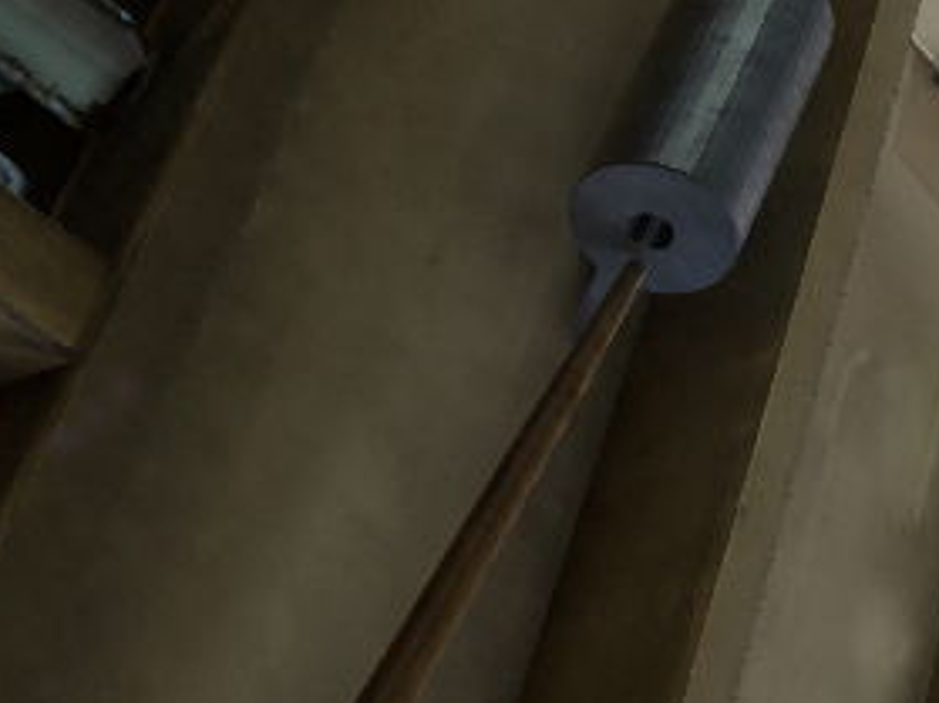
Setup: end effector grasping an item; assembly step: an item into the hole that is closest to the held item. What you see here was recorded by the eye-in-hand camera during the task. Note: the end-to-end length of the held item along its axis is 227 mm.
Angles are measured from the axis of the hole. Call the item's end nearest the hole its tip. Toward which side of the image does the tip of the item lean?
Right
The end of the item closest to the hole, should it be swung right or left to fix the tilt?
It should be swung left.
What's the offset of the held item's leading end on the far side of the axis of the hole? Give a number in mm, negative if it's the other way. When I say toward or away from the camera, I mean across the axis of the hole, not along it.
3.8
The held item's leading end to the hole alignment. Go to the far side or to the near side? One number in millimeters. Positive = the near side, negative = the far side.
3.8
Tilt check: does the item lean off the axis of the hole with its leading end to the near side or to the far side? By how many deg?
far side, 1.2 deg
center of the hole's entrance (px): (650, 231)
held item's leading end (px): (637, 264)
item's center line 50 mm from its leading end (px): (493, 517)
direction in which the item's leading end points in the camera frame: [0.48, -0.77, 0.42]
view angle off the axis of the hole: 48.3 deg
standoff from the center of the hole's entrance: 3.3 mm
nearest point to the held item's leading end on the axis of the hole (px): (642, 247)
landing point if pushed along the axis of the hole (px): (644, 248)
